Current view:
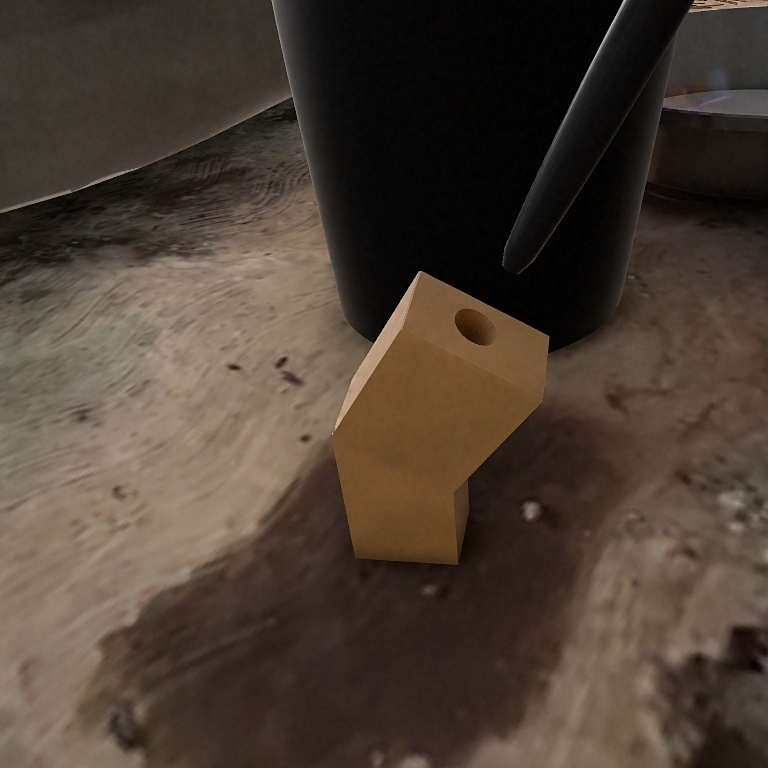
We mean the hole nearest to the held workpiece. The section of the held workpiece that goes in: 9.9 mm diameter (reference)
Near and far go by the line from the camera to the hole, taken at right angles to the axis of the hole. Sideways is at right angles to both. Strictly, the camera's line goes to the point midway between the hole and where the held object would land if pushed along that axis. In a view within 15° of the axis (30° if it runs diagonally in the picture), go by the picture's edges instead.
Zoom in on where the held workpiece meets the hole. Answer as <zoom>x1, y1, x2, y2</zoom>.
<zoom>390, 100, 670, 380</zoom>
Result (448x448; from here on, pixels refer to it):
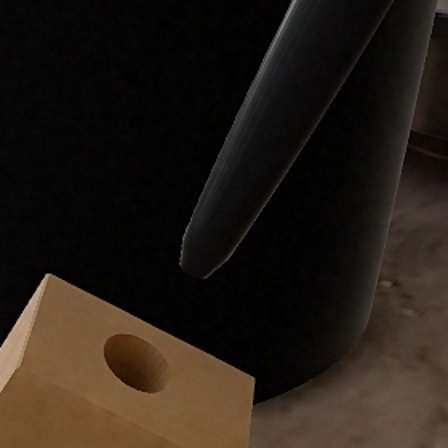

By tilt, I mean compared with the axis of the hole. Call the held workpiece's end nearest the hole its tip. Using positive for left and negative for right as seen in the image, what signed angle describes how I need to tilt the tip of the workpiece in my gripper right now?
7°

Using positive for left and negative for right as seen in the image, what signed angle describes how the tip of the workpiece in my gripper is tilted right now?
-7°

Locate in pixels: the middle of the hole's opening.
(137, 362)

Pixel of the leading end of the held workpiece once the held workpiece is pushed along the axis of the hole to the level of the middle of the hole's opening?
(134, 349)

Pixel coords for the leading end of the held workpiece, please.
(193, 269)

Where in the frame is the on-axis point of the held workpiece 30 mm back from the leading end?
(304, 69)

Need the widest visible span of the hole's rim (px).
76 px

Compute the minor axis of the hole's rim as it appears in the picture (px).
47 px

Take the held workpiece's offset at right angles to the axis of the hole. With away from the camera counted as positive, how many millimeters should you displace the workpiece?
-2.2 mm

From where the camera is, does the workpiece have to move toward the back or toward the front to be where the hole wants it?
front

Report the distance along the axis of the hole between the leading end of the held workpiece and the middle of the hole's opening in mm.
17.1 mm

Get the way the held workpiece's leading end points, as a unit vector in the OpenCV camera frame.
[-0.36, 0.73, 0.58]

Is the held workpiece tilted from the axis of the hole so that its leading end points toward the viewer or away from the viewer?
toward

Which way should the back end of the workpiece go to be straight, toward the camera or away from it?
Toward the camera, by 9°.
